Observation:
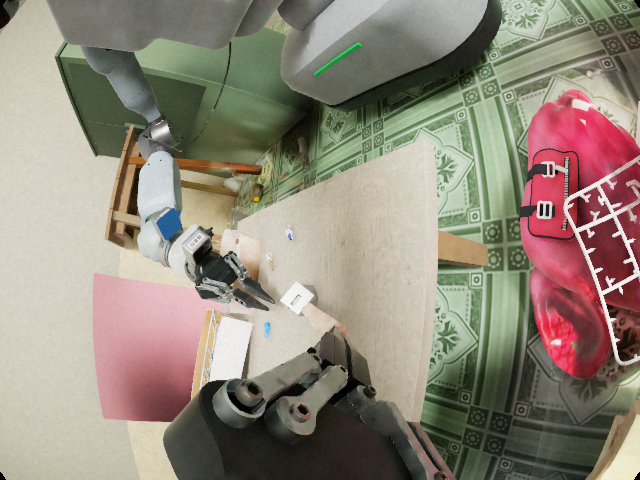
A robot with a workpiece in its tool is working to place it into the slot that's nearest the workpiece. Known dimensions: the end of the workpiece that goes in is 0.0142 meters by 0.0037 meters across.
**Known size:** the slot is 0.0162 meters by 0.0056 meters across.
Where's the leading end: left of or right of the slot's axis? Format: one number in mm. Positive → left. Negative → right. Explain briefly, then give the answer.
Leading end at (305, 307), slot at (295, 300)
Gap along the axis ≈ 2.3 mm
Pushed straight in, it lands at (305, 307)
Its miss has a component of 10.1 px right
Scale that way ≈ 0.81 px/mm
Offset = 10.1 / 0.81 = 12.5 mm
Answer: -12.5
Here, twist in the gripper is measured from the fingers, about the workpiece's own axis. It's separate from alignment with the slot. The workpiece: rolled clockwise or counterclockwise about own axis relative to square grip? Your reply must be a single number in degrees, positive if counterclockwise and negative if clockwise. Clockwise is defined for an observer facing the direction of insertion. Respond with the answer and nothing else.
-14
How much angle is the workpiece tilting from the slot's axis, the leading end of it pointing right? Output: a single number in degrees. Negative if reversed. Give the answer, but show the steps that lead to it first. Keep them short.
Leading end at (305, 307)
50 mm back along its center line: (310, 311)
If it were straight, that would be at (306, 301)
The difference has a component of 4.7 px right
At about 0.96 px/mm, that's 4.7 / 0.96 = 4.9 mm
Its back end leans asin(4.9 / 50) = 6° that way, so its leading end points left
Answer: -6
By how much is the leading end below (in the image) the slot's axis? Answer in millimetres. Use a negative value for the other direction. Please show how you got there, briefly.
Leading end at (305, 307), slot at (295, 300)
Gap along the axis ≈ 2.3 mm
Pushed straight in, it lands at (305, 307)
Its miss has a component of 6.9 px down in the image
Scale that way ≈ 0.8 px/mm
Offset = 6.9 / 0.8 = 8.6 mm
Answer: 8.6
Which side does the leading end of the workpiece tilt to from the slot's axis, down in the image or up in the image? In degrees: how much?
Up, 12°
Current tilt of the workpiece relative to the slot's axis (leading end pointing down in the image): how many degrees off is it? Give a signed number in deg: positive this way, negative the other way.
-12
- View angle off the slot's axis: 8°
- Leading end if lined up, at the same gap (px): (295, 299)
